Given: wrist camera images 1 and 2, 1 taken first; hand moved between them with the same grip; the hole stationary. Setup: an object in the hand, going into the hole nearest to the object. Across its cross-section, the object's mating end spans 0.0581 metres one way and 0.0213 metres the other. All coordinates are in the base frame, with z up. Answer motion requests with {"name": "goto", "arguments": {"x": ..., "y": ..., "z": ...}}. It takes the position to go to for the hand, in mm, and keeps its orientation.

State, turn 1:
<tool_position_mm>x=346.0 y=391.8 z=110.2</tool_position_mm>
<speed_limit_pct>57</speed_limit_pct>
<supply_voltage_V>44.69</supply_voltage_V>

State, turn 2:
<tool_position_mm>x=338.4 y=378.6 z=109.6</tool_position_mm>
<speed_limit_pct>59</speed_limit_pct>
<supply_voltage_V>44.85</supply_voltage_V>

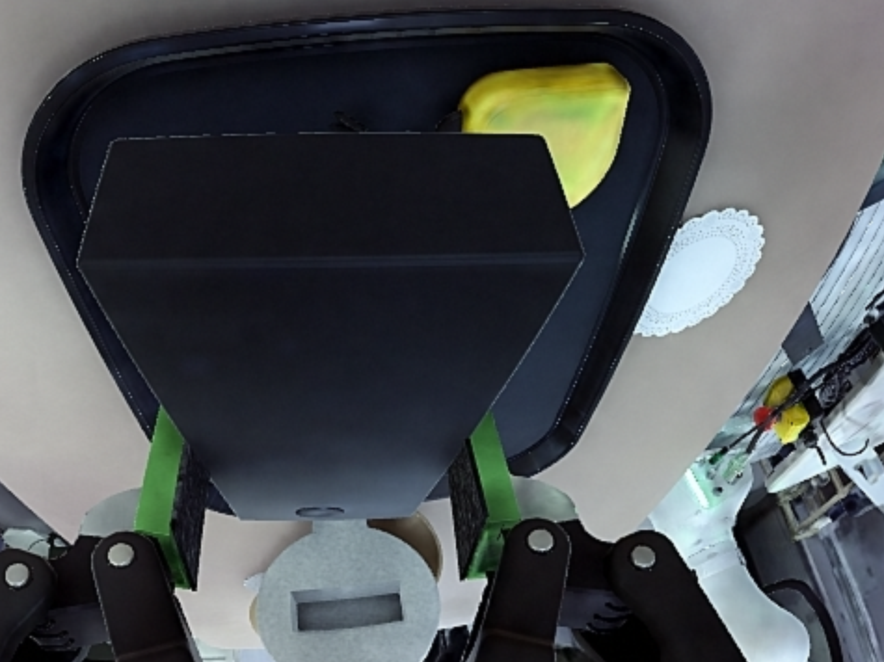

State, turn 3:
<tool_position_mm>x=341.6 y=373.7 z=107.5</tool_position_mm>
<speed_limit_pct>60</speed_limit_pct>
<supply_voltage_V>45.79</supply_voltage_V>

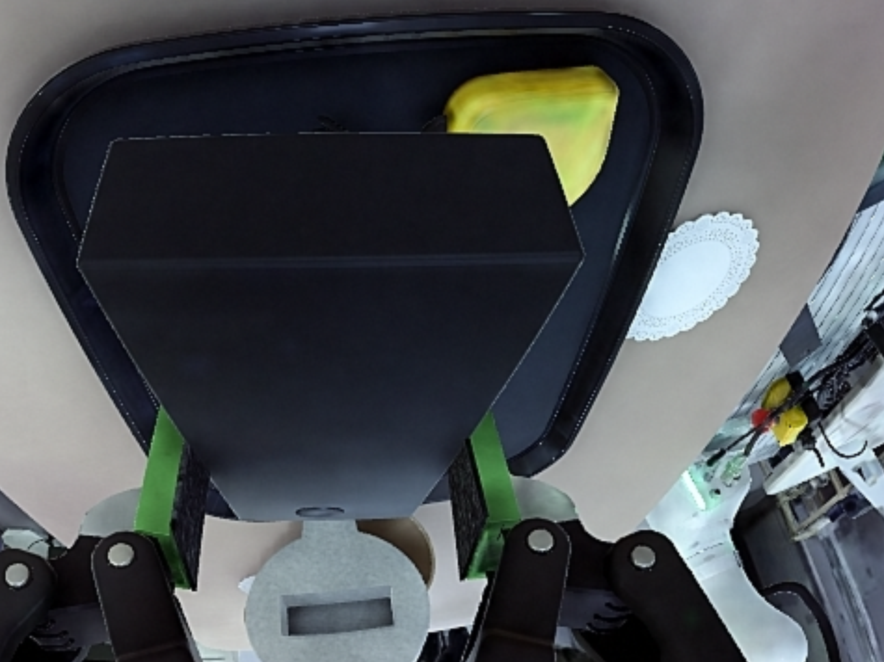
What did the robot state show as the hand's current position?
x=341.6 y=373.7 z=107.5
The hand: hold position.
{"name": "goto", "arguments": {"x": 341.6, "y": 373.7, "z": 107.5}}
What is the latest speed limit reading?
60%
